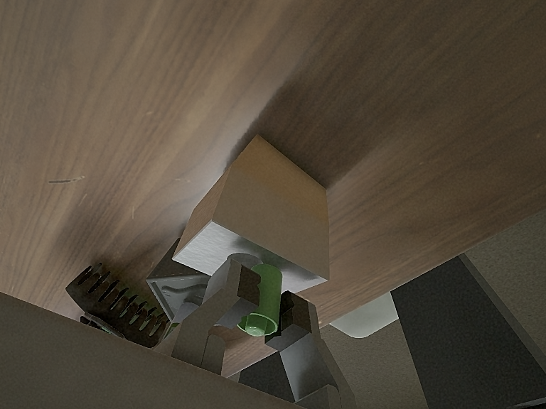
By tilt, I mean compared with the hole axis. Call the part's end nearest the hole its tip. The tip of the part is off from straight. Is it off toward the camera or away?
away
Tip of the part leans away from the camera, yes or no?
Yes
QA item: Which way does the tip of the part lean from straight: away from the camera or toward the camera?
The tip leans 10° away from the camera.
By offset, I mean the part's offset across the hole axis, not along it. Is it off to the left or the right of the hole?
right
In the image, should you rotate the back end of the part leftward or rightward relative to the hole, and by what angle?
Rightward, 2°
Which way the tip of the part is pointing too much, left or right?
It points too much to the right.
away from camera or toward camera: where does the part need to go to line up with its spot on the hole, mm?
away from camera, 2.9 mm
